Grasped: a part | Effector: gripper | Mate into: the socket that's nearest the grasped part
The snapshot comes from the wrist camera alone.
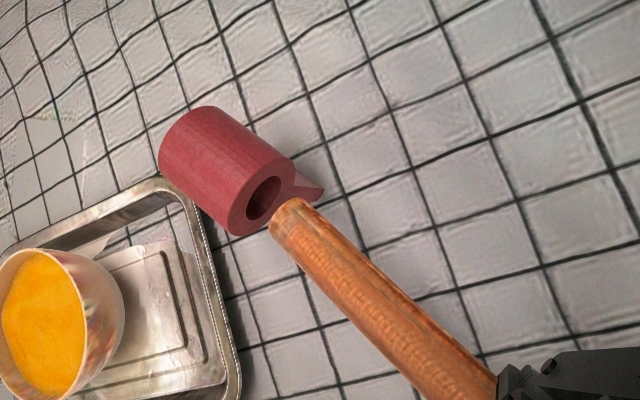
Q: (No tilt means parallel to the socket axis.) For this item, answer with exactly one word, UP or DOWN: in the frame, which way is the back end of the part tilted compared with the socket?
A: DOWN

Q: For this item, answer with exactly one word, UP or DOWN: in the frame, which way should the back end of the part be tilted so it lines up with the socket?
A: UP

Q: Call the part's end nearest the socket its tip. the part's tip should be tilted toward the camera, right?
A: yes

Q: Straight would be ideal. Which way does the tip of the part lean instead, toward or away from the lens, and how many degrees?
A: Away from the lens, 5°

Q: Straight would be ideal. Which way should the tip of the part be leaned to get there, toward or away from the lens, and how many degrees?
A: Toward the lens, 5°
